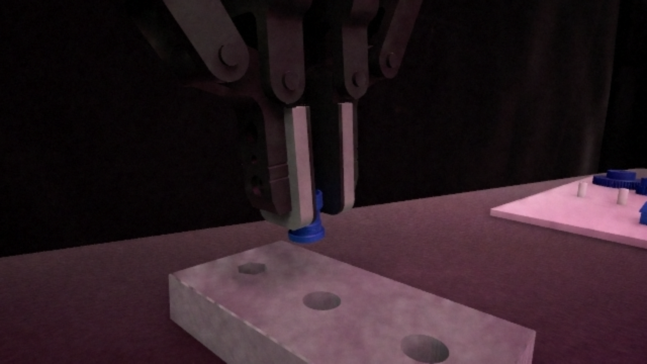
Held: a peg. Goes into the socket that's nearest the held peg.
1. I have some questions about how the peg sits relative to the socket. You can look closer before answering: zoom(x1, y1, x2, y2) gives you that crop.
zoom(260, 214, 410, 364)
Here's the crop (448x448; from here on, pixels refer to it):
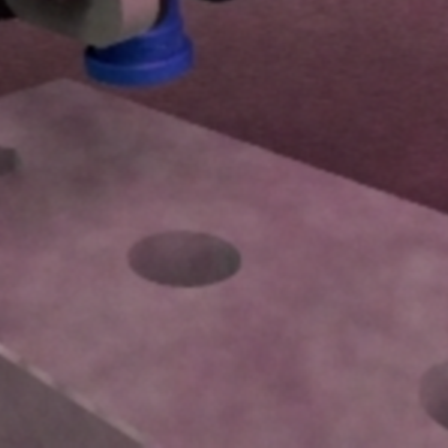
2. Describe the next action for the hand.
Swing the peg's rear end 5 deg to the right and 4 deg away from the viewer, pivoting on its bottom. Move the peg 6.1 mm to the right and 2.8 mm away from the viewer. Then guide it straight in.
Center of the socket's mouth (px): (183, 257)
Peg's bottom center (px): (139, 66)
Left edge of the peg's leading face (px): (85, 69)
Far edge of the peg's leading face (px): (141, 46)
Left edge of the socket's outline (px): (126, 256)
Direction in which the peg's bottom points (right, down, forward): [0.06, 0.97, 0.24]
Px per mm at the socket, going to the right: 8.0
